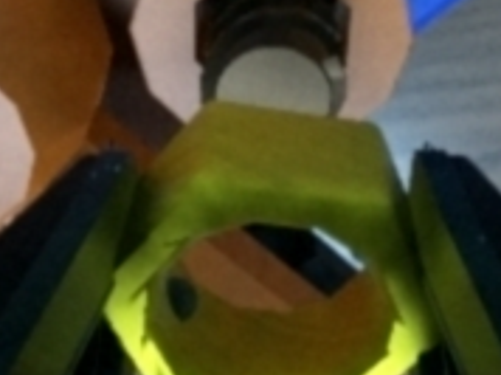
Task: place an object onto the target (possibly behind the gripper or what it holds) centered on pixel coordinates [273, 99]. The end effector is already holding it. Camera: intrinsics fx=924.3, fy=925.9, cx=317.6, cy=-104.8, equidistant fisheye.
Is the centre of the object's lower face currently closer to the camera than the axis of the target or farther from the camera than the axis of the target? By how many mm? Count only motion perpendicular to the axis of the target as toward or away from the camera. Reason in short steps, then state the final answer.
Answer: Leading end at (272, 229), target at (273, 99)
Gap along the axis ≈ 28.1 mm
Pushed straight on, it lands at (272, 99)
Its miss has a component of 0.5 px farther from the camera
Scale that way ≈ 6.41 px/mm
Offset = 0.5 / 6.41 = 0.1 mm
Answer: 0.1 mm farther

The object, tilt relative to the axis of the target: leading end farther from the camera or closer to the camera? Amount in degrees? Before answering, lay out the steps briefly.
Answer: If it were straight, the object would be seen about 38° from end-on
It's seen about 34° from end-on
Its back end leans 38 - 34 = 4° closer to the camera, so its leading end points farther from the camera
Answer: 4° farther
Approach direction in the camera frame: [-0.05, -0.30, 0.95]
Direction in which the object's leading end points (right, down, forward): [-0.03, -0.23, 0.97]
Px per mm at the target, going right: 7.5
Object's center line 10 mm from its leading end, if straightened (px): (272, 290)
